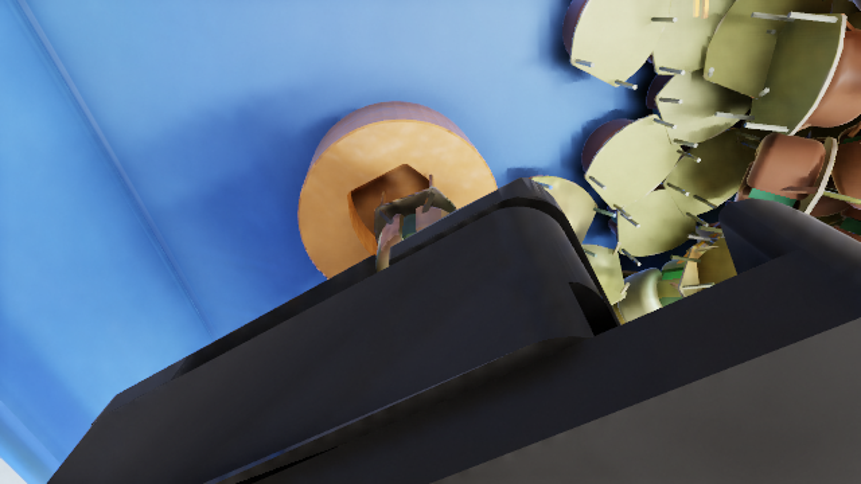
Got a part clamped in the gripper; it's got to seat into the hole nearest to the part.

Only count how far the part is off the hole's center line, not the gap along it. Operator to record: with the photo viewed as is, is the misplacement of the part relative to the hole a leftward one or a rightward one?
Rightward
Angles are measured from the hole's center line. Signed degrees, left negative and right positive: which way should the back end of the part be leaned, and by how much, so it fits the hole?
+6°
